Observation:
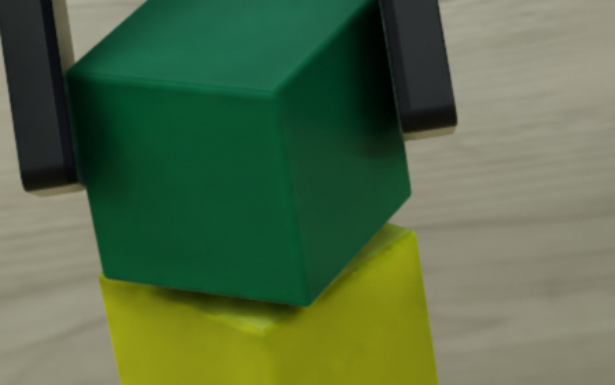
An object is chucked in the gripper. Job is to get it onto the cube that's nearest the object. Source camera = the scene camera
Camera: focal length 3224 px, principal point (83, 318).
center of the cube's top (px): (255, 251)
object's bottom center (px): (259, 238)
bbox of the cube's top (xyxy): [93, 175, 419, 334]
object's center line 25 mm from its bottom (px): (228, 60)
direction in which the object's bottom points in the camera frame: [0.18, 0.86, 0.49]
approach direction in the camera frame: [0.18, 0.85, 0.49]
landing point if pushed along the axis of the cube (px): (262, 256)
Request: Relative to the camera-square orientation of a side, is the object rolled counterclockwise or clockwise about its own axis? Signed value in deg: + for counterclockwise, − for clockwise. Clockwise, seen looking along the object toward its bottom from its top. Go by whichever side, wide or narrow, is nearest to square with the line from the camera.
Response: -33
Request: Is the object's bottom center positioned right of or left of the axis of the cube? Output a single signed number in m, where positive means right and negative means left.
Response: 0.0007
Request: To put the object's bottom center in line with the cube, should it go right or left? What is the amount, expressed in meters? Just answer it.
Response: left, 0.0007 m
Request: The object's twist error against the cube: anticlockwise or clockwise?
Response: The twist error is anticlockwise.
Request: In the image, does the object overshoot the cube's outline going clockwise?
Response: No.
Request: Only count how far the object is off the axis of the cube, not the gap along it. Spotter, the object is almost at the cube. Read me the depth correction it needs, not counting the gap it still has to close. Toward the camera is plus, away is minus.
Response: -1.6 mm
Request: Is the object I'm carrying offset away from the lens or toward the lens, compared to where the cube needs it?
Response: It's offset toward the lens.
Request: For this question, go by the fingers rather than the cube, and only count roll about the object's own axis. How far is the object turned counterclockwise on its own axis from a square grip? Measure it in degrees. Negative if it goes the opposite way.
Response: -30
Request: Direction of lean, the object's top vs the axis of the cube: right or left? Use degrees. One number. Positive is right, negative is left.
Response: 0
